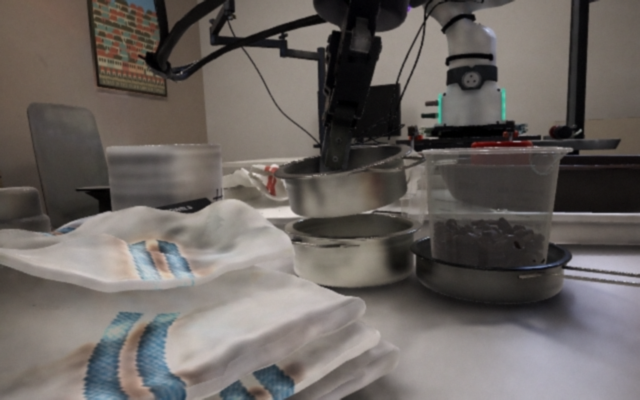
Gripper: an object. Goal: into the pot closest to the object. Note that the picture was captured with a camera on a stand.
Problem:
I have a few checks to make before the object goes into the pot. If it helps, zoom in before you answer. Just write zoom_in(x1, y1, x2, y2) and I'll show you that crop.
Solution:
zoom_in(250, 80, 480, 310)
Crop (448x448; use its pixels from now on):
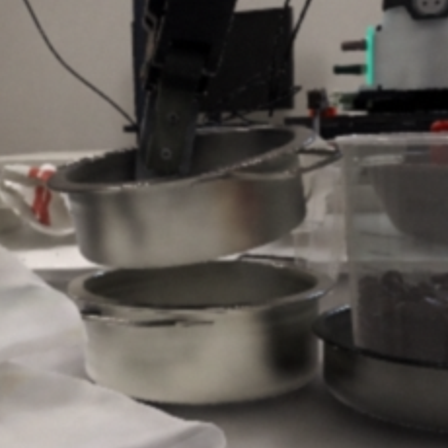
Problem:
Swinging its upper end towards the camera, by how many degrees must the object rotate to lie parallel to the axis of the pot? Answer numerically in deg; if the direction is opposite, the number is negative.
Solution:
-7
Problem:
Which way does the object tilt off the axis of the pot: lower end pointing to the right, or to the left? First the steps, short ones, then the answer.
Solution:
Lower end at (192, 233)
30 mm back along its center line: (178, 154)
If it were straight, that would be at (190, 152)
The difference has a component of 12.2 px to the left
At about 2.74 px/mm, that's 12.2 / 2.74 = 4.5 mm
Its upper end leans asin(4.5 / 30) = 9° that way, so its lower end points to the right
Final answer: right
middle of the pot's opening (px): (199, 279)
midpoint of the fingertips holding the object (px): (159, 184)
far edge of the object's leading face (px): (190, 208)
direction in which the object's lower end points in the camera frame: [0.19, 0.95, 0.23]
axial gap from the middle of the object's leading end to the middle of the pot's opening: 17.4 mm
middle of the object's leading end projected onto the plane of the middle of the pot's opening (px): (193, 279)
